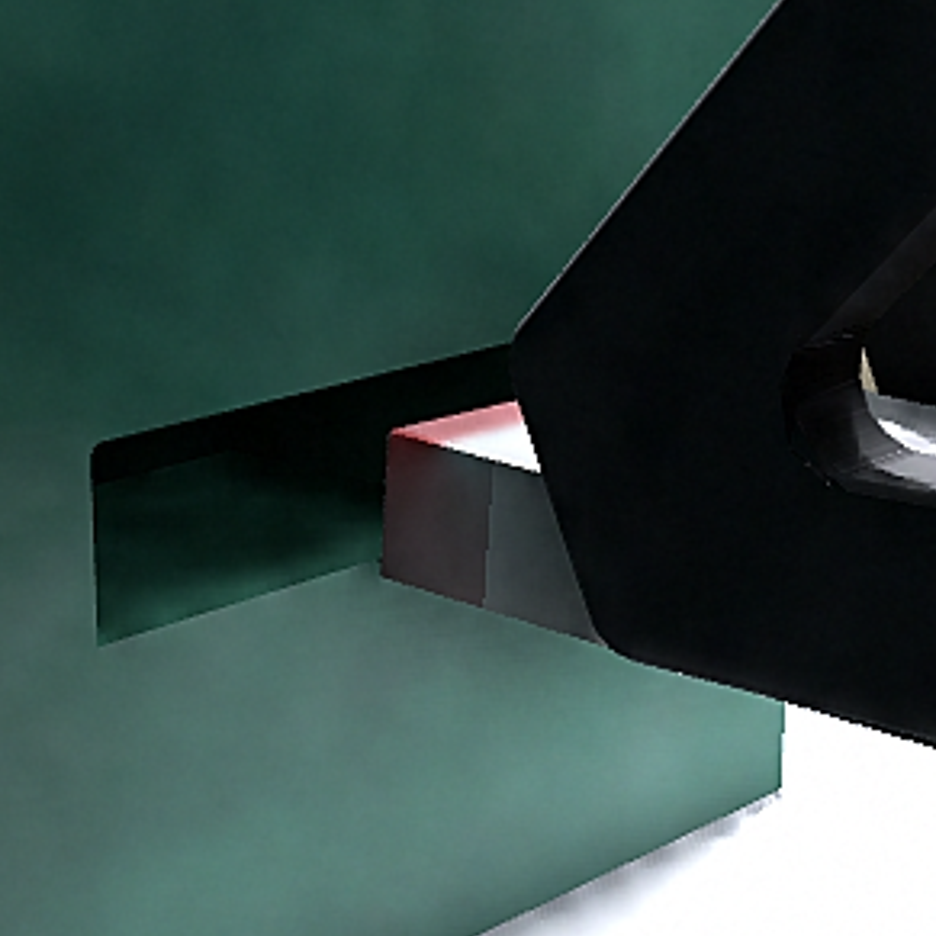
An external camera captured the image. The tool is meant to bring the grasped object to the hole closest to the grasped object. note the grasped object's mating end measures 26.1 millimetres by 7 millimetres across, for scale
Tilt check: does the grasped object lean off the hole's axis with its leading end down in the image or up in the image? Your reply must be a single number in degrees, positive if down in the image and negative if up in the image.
-3
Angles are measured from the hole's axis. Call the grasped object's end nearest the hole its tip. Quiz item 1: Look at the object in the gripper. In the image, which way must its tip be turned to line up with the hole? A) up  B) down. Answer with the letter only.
B
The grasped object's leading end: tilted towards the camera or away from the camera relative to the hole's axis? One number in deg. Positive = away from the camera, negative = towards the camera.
-1
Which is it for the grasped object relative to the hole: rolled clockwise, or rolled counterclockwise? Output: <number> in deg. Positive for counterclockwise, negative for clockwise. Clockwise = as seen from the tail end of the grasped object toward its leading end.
-1
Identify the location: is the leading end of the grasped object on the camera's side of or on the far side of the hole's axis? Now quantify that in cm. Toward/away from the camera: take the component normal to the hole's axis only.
1.6 cm to the far side
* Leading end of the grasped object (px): (551, 456)
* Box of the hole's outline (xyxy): [89, 339, 520, 647]
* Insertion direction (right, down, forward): [-0.75, -0.21, 0.63]
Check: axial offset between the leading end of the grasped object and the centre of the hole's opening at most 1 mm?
Yes
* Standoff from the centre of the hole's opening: 0.0 cm
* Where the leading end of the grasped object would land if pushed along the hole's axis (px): (544, 455)
